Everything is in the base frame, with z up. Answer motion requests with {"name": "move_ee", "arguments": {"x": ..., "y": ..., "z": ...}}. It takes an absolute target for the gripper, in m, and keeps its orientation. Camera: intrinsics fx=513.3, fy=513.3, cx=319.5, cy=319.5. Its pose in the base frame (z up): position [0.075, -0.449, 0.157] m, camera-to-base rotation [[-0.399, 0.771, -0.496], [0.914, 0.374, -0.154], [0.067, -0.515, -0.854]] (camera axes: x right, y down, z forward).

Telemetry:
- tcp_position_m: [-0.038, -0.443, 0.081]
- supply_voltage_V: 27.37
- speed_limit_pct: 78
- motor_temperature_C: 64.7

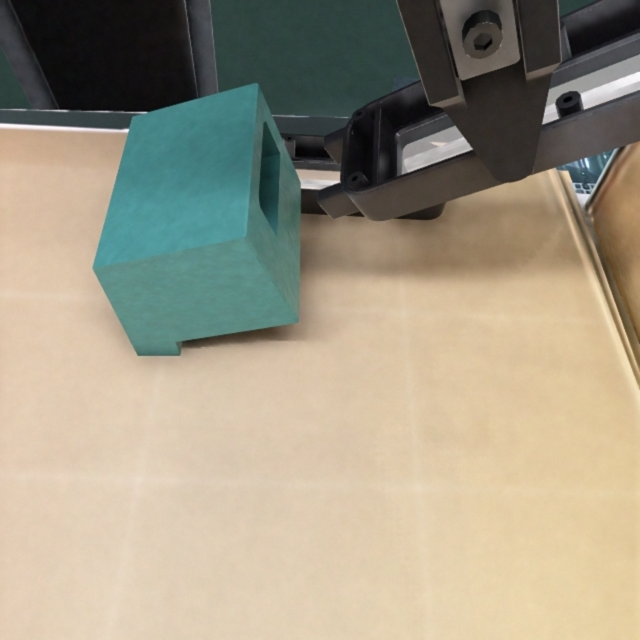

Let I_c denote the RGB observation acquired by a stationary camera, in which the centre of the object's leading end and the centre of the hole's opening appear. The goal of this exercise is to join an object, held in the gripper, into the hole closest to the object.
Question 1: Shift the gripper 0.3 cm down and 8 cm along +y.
{"name": "move_ee", "arguments": {"x": -0.038, "y": -0.363, "z": 0.078}}
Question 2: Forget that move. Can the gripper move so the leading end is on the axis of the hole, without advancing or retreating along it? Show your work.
Now at [-0.038, -0.443, 0.081]
Move by [0.001, -0.001, 0.005]
x: -0.038 + 0.001 = -0.037
y: -0.443 - 0.001 = -0.444
z: 0.081 + 0.005 = 0.086
Answer: {"name": "move_ee", "arguments": {"x": -0.037, "y": -0.444, "z": 0.086}}
